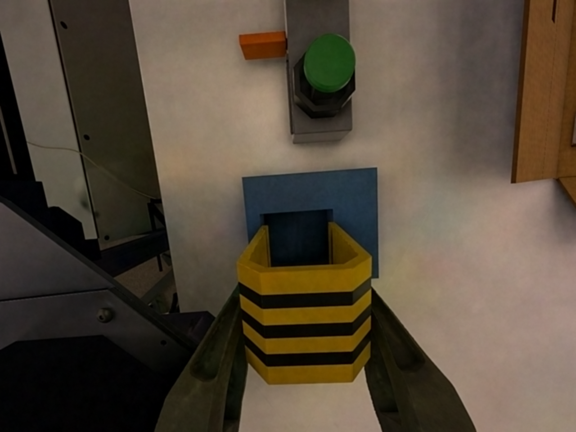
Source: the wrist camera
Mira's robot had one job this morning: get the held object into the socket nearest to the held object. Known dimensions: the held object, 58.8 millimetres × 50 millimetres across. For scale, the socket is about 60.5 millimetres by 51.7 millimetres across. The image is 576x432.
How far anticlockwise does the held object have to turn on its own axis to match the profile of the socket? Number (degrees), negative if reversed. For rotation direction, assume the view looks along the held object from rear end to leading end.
1
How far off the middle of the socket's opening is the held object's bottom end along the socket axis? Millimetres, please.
Hard to tell at this size: roughly 0 to 7 mm. A closer look would help.
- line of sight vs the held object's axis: 20 degrees
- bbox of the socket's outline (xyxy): [259, 208, 335, 273]
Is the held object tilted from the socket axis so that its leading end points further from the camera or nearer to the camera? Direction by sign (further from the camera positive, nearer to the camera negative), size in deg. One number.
-2
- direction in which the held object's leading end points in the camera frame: [0.02, -0.16, 0.99]
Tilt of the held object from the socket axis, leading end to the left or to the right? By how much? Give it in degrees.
right, 1 degree
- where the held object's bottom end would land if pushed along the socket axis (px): (299, 252)
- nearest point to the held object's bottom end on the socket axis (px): (298, 242)
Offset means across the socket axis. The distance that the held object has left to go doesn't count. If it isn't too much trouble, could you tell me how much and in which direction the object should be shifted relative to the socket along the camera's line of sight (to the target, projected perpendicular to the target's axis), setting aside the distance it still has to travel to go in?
8.8 mm toward the camera
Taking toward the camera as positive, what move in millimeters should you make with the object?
8.8 mm
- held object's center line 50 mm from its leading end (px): (302, 283)
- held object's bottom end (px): (299, 253)
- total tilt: 2 degrees
